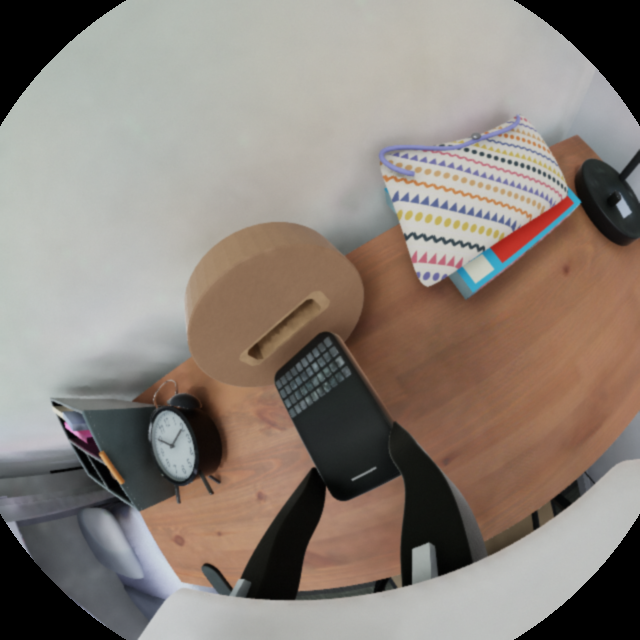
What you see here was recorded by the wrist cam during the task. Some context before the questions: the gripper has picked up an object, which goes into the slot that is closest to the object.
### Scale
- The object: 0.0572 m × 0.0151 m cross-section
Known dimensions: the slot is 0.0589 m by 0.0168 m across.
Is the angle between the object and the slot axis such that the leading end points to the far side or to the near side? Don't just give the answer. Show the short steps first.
If it were straight, the object would be seen about 55° from end-on
It's seen about 64° from end-on
Its rear end leans 64 - 55 = 9° to the far side, so its leading end points to the near side
Answer: near side
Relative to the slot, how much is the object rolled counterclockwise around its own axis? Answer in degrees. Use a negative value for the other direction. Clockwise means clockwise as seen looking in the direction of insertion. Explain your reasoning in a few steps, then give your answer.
Across its leading end, its midline runs from [278, 373] to [326, 330]
Matched to the slot, that would run from [275, 372] to [329, 332]
So it's rolled about 10° counterclockwise
Answer: 10
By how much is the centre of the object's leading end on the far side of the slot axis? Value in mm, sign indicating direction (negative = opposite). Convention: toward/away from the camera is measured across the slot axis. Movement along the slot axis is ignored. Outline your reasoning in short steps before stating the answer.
Leading end at [301, 353], slot at [283, 331]
Gap along the axis ≈ 11.7 mm
Pushed straight in, it lands at [295, 341]
Its miss has a component of 14.4 px to the far side
Scale that way ≈ 0.91 px/mm
Offset = 14.4 / 0.91 = 15.8 mm
Answer: 15.8
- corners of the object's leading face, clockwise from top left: [272, 372], [321, 328], [331, 332], [284, 374]
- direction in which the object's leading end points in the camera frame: [-0.46, -0.73, 0.51]
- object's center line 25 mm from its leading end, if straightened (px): [316, 381]
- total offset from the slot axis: 16.2 mm
